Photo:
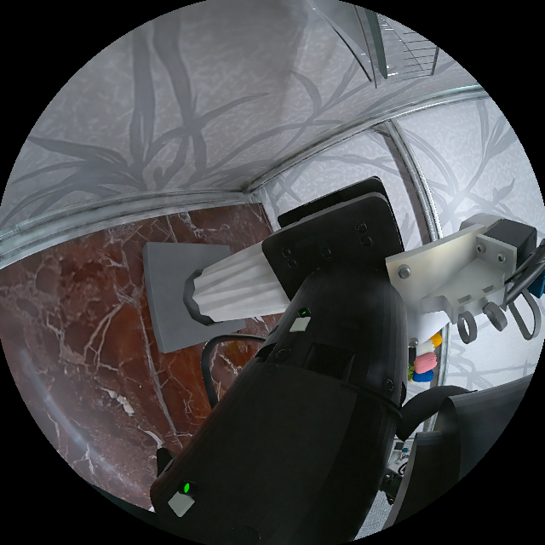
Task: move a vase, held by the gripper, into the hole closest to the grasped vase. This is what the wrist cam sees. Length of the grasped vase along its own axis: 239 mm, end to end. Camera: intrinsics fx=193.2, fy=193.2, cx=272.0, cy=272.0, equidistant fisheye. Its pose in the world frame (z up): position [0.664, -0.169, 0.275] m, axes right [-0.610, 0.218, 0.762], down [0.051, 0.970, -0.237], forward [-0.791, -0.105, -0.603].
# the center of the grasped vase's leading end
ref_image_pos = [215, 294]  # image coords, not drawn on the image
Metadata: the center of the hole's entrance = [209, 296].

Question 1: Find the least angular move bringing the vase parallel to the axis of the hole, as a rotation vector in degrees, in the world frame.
[-1, 1, 0]

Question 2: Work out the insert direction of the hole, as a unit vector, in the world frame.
[0.00, 0.00, -1.00]

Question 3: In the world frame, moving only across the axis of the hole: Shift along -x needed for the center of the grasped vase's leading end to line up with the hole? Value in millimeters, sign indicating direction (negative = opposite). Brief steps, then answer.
Move toward the bottom of the picture ≈ 1.0 mm, along [-0.09, 1.00, 0.00]
Move to the far side ≈ -8.6 mm, along [-1.00, -0.09, 0.00]
x: 1.0 × -0.09 + -8.6 × -1.0 = 8.5 mm
Answer: -8.5

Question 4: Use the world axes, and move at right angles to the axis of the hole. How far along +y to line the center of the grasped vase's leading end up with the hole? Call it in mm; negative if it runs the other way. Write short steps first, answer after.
Move toward the bottom of the picture ≈ 1.0 mm, along [-0.09, 1.00, 0.00]
Move to the far side ≈ -8.6 mm, along [-1.00, -0.09, 0.00]
y: 1.0 × 1.0 + -8.6 × -0.09 = 1.8 mm
Answer: 1.8

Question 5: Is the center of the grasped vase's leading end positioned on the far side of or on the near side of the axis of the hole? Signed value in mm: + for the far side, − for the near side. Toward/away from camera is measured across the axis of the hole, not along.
8.6

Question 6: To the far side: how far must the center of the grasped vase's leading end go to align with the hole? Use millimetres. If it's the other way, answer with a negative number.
-8.6

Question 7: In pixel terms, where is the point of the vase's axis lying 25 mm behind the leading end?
[225, 291]

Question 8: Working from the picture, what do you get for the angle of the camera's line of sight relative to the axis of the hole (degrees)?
33

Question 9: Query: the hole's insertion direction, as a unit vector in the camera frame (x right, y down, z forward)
[-0.76, 0.24, 0.60]

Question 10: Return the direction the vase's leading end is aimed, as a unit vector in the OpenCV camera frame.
[-0.77, 0.25, 0.59]

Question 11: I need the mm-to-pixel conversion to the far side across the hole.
0.6

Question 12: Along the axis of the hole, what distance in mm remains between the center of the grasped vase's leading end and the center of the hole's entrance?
Unclear at this size: probably 0 to 19 mm. A closer look would help.

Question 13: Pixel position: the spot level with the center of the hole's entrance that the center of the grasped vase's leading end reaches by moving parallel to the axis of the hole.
[213, 294]

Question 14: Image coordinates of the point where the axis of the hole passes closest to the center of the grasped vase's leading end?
[210, 296]
